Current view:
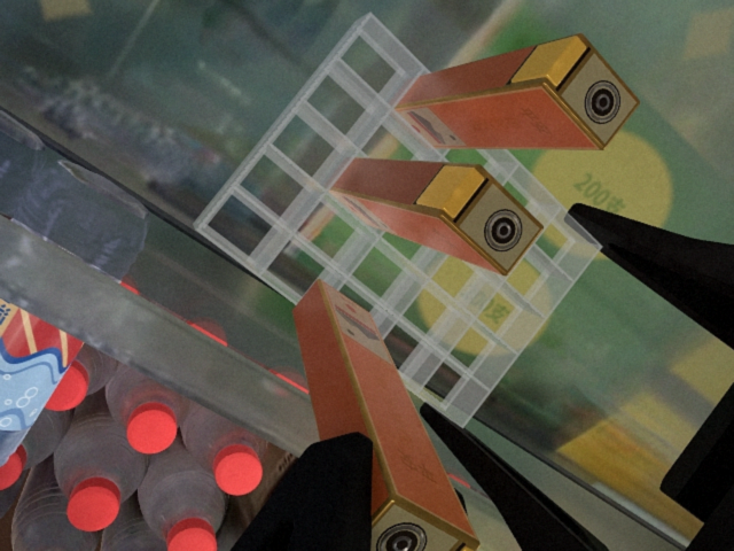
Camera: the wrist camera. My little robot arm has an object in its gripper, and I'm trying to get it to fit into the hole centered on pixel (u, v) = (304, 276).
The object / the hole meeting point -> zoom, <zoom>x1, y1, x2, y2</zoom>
<zoom>180, 150, 490, 460</zoom>
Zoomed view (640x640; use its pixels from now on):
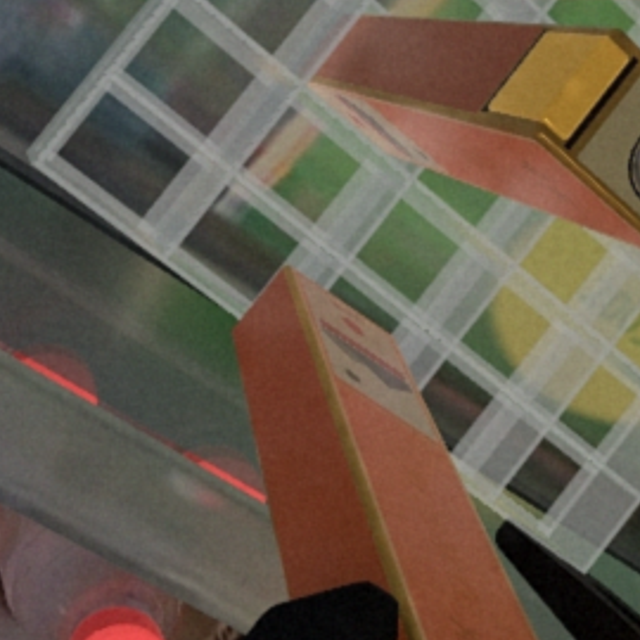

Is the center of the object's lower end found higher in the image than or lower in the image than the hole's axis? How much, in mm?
7.2 mm lower

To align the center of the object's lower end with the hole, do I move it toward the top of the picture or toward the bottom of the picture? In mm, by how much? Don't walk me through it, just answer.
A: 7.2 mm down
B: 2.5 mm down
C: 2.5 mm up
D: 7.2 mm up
D

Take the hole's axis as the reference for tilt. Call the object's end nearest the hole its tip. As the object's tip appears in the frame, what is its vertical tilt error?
Tip tilted up

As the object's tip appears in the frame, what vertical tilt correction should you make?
Tip tilted down

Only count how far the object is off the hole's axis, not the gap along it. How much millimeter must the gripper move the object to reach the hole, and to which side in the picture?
4.3 mm to the left

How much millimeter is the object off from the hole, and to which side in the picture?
4.3 mm to the right

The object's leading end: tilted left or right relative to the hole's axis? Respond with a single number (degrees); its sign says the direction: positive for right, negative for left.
6

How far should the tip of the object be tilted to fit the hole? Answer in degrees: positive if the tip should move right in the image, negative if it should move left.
-6°

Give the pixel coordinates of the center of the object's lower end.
[313, 334]

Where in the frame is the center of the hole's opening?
[257, 260]

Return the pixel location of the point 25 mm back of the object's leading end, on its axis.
[346, 431]

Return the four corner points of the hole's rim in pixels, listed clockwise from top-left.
[233, 176], [342, 263], [280, 342], [168, 258]

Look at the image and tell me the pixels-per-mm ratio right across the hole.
7.7

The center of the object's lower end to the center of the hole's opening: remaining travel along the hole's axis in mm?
11.3 mm

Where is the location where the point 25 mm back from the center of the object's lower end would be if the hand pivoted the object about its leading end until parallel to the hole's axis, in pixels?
[372, 391]

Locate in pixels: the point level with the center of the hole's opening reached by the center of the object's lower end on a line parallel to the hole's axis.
[291, 313]

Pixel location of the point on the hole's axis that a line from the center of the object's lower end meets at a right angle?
[277, 278]
